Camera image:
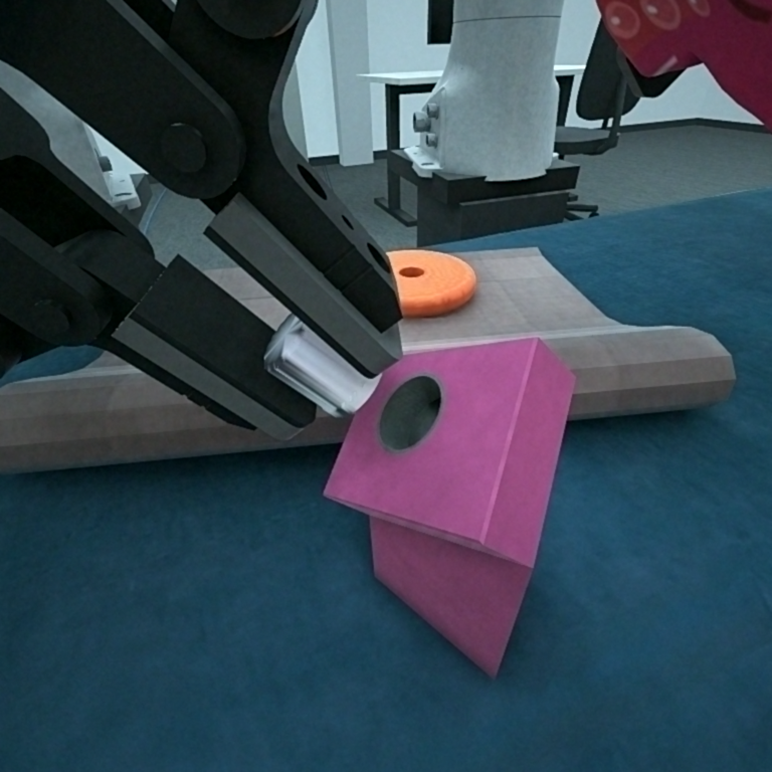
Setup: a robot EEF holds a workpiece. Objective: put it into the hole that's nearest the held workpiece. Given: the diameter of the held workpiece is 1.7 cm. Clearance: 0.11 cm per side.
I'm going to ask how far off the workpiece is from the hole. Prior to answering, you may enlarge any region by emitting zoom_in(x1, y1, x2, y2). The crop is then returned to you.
zoom_in(240, 290, 520, 570)
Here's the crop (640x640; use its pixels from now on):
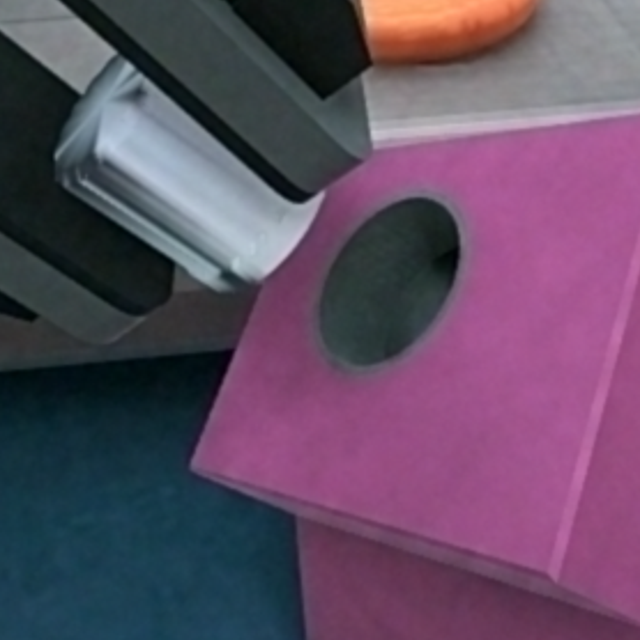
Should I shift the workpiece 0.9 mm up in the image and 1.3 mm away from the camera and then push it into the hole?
No. Swing the workpiece's back end 3° toward the camera, pivoting on its leading end. Then make that move, and slide it straight in.
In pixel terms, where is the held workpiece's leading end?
(264, 210)
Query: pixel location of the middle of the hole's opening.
(385, 279)
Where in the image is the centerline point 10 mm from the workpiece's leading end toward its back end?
(179, 152)
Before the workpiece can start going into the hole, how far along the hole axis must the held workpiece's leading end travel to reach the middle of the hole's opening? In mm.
17.3 mm
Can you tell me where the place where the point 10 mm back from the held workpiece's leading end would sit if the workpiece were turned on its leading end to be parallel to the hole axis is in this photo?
(179, 156)
